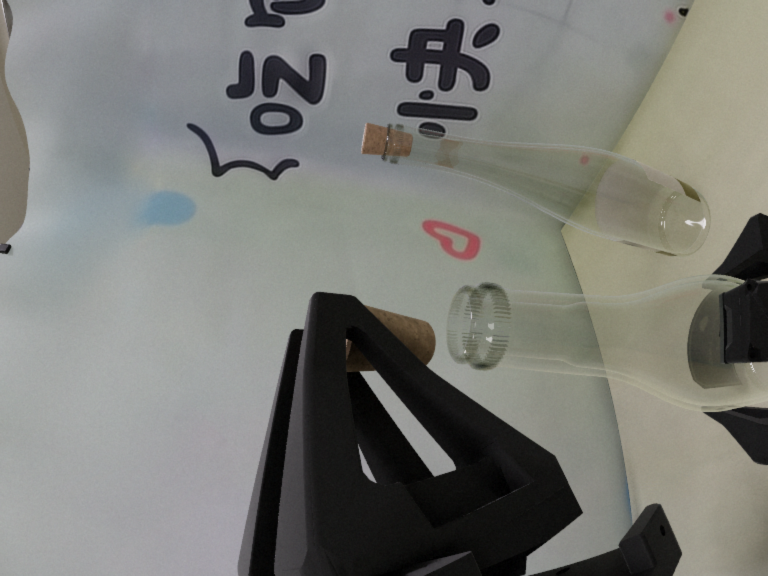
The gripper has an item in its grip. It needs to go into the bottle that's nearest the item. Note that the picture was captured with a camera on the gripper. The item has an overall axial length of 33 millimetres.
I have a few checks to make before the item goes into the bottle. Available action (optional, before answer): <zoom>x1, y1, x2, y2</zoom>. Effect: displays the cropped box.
<zoom>330, 250, 510, 430</zoom>
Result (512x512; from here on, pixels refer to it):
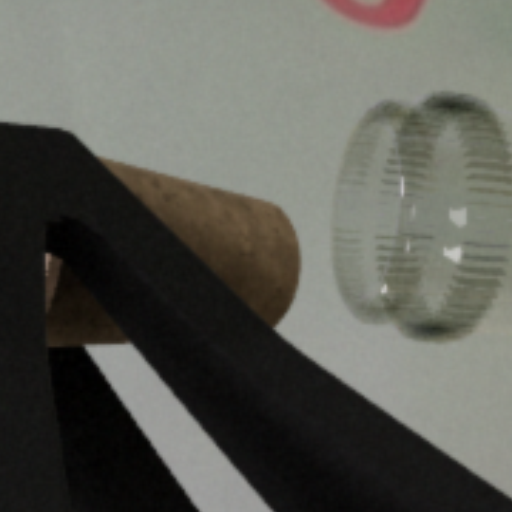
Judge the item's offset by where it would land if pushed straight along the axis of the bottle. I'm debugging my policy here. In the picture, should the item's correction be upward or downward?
Upward
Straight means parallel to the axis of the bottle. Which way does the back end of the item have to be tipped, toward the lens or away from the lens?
Away from the lens
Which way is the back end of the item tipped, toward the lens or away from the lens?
Toward the lens
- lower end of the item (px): (262, 269)
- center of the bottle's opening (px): (363, 210)
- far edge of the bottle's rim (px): (335, 210)
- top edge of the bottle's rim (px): (370, 122)
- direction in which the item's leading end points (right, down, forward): [0.86, 0.16, 0.48]
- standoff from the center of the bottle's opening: 11.8 mm
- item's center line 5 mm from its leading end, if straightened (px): (223, 265)
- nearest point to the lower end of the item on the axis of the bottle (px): (272, 201)
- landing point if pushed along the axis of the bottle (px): (352, 276)
